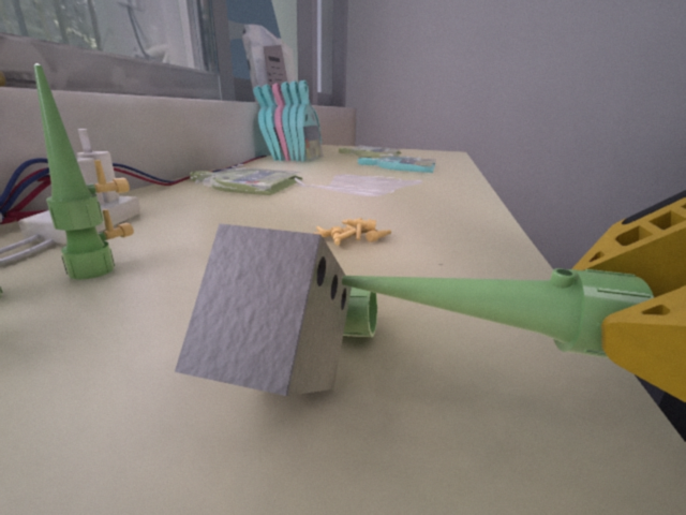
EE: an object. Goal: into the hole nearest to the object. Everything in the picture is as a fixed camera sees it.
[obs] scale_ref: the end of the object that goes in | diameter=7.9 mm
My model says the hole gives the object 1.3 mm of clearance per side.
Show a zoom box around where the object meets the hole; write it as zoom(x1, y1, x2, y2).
zoom(290, 210, 400, 320)
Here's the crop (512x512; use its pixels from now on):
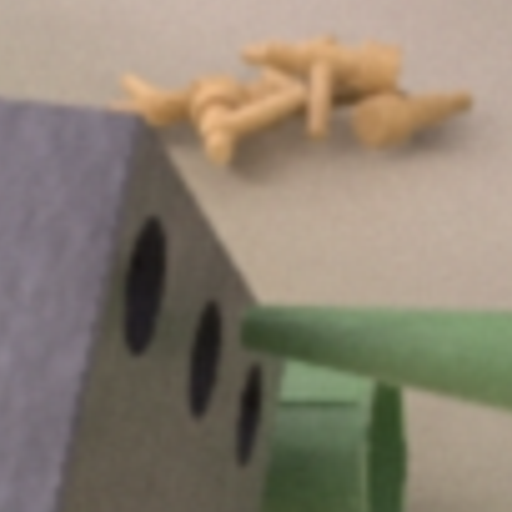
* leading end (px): (234,324)
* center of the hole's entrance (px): (205,359)
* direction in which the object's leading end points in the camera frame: [-0.97, -0.12, 0.22]
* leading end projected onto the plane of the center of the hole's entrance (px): (218,322)
